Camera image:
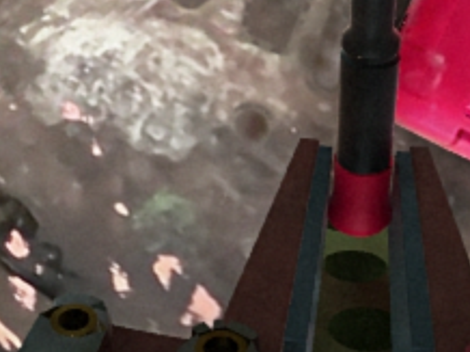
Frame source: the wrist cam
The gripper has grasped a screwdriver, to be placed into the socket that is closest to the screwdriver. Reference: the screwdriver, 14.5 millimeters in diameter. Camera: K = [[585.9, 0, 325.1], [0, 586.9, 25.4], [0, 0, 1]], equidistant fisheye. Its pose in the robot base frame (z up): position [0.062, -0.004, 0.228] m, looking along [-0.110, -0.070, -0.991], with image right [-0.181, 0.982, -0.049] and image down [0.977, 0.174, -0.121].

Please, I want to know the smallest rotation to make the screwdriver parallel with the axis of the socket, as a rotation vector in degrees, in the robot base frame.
[2, -18, -1]
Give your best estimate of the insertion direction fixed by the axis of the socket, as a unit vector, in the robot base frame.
[0.97, 0.11, -0.23]
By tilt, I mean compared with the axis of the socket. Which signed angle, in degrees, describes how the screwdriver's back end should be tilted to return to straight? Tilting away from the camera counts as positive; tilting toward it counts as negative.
+18.1°
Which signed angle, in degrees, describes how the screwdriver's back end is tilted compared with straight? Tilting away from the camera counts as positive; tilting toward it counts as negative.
-18.1°
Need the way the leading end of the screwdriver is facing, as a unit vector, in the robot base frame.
[0.85, 0.11, -0.52]
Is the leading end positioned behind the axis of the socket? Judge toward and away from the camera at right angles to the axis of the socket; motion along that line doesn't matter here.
no
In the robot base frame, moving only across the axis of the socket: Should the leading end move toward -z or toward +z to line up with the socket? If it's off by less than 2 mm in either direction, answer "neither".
-z
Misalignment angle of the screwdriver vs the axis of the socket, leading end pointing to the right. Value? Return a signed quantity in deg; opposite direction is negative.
0.2
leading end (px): [359, 215]
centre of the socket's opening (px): [354, 265]
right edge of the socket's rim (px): [387, 267]
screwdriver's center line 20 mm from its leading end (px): [364, 140]
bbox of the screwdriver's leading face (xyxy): [325, 193, 393, 238]
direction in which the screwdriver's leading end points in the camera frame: [-0.02, 0.91, 0.42]
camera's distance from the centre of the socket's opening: 14.3 cm
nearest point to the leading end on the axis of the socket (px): [359, 201]
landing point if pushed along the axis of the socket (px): [354, 282]
